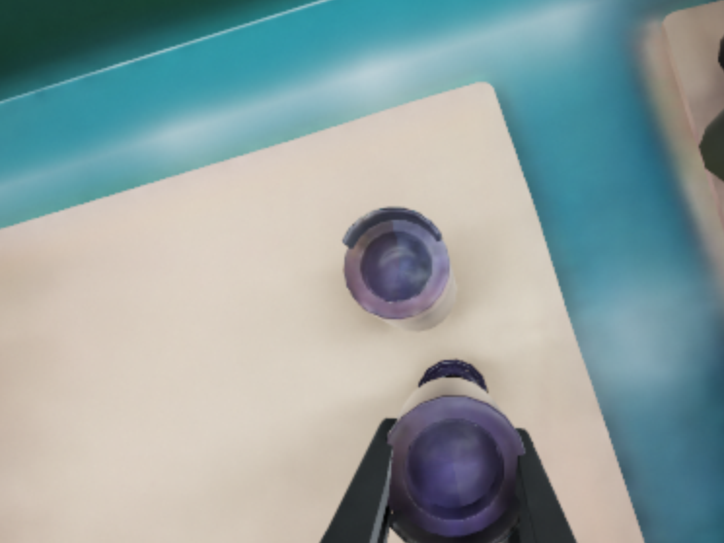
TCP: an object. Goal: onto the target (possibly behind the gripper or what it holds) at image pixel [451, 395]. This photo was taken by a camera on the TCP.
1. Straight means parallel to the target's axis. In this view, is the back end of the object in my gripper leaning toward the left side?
No
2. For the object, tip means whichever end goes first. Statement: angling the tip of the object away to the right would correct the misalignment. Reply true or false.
true
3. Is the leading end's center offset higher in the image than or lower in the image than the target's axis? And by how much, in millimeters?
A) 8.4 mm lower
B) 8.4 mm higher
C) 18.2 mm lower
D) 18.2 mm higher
A
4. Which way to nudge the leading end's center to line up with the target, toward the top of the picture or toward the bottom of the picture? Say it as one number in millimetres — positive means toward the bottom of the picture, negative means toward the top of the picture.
-8.4
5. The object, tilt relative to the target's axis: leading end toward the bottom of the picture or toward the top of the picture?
up
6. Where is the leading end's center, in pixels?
(449, 428)
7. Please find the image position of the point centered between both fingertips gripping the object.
(453, 434)
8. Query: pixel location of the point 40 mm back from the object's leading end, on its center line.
(453, 465)
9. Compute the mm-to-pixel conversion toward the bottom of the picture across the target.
3.0
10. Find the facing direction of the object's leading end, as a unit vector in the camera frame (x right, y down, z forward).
[-0.04, 0.03, 1.00]
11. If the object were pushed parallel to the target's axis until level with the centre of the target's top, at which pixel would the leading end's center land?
(453, 420)
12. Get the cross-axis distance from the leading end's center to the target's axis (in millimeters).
8.5 mm
